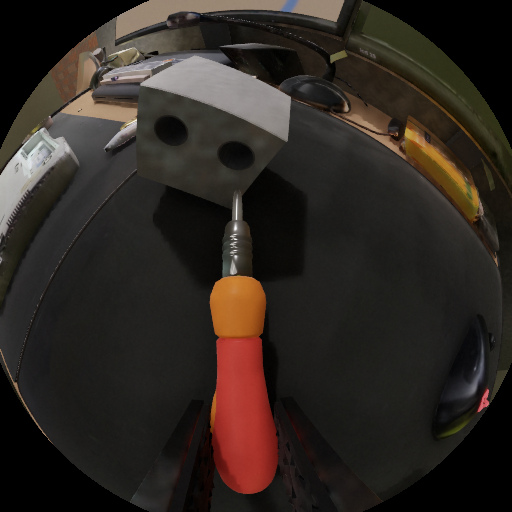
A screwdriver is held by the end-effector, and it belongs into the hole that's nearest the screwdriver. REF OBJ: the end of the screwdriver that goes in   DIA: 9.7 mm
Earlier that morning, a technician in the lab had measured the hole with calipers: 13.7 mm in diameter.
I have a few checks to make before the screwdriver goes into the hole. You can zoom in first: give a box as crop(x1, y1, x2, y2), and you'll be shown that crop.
crop(140, 120, 310, 290)
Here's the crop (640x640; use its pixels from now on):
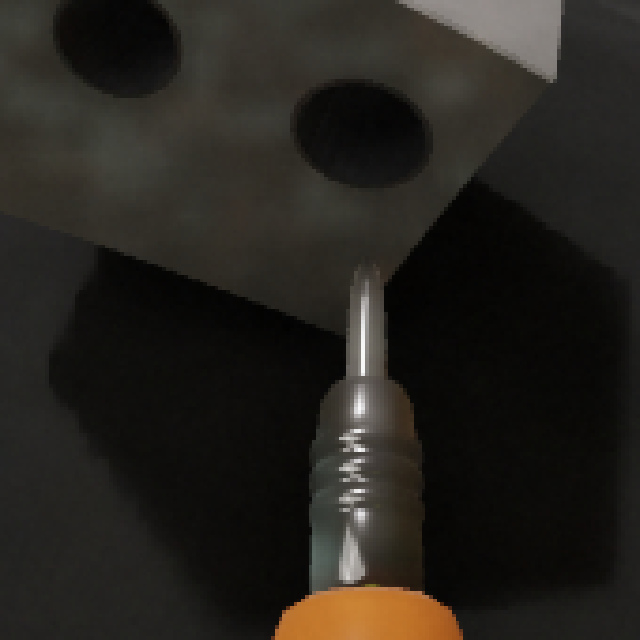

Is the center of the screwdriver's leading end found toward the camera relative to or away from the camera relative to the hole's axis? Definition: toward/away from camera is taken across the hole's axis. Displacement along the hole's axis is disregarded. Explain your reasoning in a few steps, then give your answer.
Leading end at (367, 259), hole at (360, 136)
Gap along the axis ≈ 10.7 mm
Pushed straight in, it lands at (388, 190)
Its miss has a component of 43.0 px away from the camera
Scale that way ≈ 6.77 px/mm
Offset = 43.0 / 6.77 = 6.4 mm
=> Away

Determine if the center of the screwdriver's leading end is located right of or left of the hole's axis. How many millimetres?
Right, 4.6 mm

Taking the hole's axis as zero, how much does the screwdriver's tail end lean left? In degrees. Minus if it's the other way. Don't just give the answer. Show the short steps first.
Leading end at (367, 259)
30 mm back along its center line: (366, 543)
If it were straight, that would be at (294, 534)
The difference has a component of 71.6 px right
At about 12.06 px/mm, that's 71.6 / 12.06 = 5.9 mm
Its tail end leans asin(5.9 / 30) = 11° that way, so its leading end points left
=> -11
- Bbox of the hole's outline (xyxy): [296, 84, 426, 184]
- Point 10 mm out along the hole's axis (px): (337, 200)
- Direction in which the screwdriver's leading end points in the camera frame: [-0.04, -0.94, 0.34]
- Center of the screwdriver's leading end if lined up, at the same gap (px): (335, 205)
